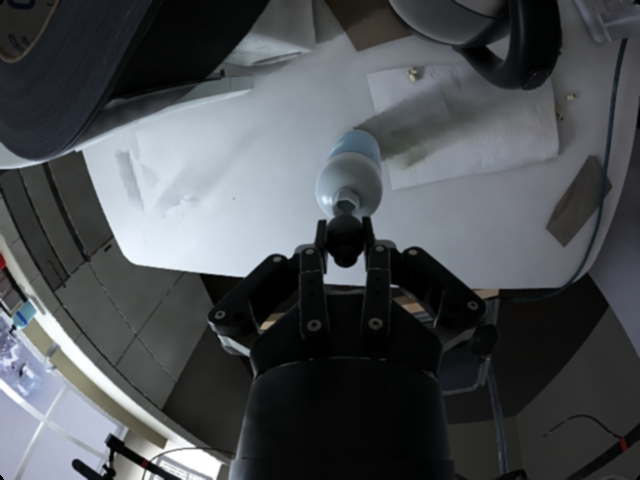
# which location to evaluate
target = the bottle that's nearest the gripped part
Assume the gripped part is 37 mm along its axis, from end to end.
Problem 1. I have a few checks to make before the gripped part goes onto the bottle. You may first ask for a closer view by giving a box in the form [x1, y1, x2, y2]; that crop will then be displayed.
[290, 190, 400, 300]
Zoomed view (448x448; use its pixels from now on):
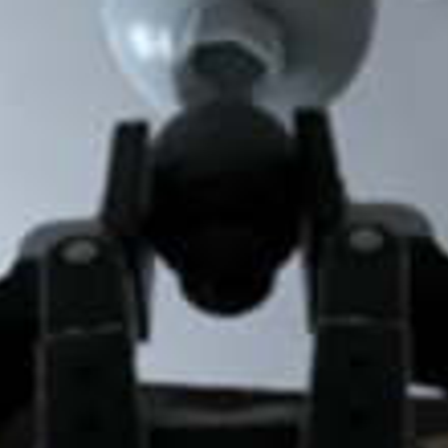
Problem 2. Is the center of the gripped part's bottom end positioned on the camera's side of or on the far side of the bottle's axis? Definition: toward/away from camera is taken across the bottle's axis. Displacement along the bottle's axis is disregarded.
far side
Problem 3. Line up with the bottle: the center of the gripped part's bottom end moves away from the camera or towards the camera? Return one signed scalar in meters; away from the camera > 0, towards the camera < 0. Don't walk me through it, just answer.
-0.004
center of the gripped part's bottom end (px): (224, 162)
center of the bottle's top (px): (223, 82)
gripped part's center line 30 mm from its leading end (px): (226, 261)
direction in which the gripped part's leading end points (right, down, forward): [0.06, -0.56, 0.83]
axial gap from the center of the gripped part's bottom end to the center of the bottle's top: 0.023 m
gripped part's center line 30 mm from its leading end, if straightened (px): (205, 258)
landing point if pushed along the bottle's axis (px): (235, 102)
